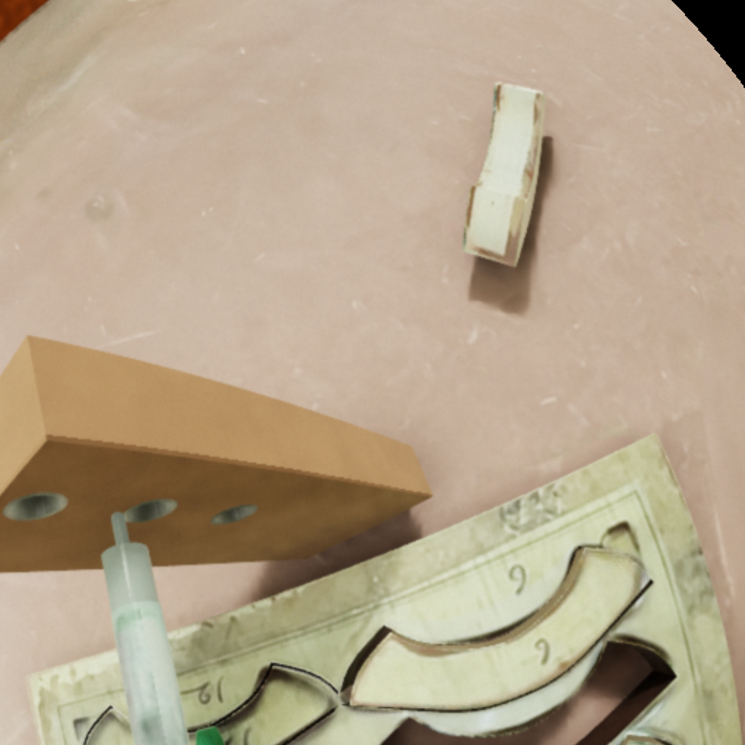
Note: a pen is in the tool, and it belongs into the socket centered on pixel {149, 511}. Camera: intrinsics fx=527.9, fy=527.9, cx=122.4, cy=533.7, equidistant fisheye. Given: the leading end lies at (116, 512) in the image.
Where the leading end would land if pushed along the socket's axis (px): (114, 501)
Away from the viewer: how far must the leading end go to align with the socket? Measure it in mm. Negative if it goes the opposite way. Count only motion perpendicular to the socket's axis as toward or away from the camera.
+9
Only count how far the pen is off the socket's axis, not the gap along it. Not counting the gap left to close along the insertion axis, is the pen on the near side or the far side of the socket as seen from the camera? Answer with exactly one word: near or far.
near
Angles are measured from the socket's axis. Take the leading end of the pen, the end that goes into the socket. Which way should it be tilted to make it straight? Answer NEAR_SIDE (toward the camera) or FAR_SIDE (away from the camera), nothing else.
NEAR_SIDE
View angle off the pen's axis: 62°
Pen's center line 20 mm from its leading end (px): (140, 633)
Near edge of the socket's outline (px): (148, 503)
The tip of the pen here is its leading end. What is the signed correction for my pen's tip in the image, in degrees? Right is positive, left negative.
-2°
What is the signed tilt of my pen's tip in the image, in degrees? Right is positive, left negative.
2°
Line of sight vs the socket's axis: 70°
